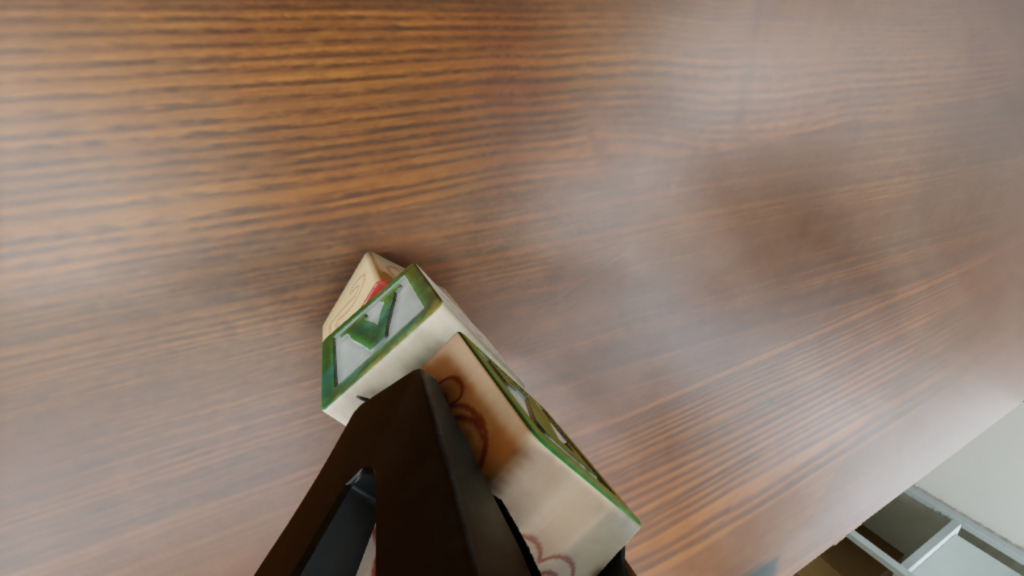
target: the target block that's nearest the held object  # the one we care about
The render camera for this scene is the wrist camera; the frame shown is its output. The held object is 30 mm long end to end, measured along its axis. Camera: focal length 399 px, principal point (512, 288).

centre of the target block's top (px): (435, 400)
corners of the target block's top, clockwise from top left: (318, 412), (442, 302), (529, 391), (430, 484)
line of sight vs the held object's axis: 41°
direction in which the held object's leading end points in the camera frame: [-0.42, -0.32, 0.85]
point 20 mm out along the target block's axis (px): (465, 471)
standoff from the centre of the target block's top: 6.6 mm
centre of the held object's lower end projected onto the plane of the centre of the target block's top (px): (441, 408)
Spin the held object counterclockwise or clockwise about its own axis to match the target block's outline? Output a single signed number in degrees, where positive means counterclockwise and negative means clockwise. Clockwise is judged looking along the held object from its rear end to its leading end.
-2
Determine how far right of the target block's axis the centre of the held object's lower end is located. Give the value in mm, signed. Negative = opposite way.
0.3
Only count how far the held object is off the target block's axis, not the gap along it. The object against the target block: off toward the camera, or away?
away
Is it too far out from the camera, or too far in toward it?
Too far out from the camera, 2.5 mm.
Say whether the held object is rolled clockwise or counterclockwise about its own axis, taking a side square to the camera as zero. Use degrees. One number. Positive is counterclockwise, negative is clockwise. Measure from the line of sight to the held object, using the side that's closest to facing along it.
22
